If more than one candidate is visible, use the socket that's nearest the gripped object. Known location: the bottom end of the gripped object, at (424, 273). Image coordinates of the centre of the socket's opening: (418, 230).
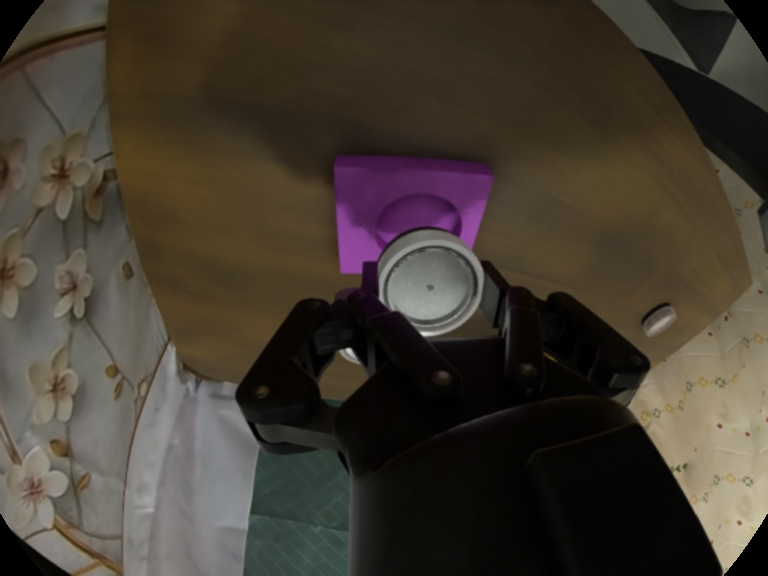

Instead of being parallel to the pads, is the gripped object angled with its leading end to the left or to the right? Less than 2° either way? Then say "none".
none

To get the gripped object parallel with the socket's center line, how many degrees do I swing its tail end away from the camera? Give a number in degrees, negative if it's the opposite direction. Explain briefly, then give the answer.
If it were straight, the gripped object would be seen about 48° from end-on
It's seen about 27° from end-on
Its tail end leans 48 - 27 = 21° nearer to the camera, so its leading end points further from the camera
Final answer: 21

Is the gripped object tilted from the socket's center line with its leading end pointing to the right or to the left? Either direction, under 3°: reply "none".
Left
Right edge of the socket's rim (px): (462, 223)
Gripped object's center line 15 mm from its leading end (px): (429, 285)
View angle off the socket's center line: 40°
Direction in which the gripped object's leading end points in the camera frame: [-0.04, -0.47, 0.88]
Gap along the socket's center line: 40.4 mm
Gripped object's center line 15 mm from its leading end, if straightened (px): (428, 293)
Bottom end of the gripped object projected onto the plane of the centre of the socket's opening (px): (417, 229)
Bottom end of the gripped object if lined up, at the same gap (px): (425, 274)
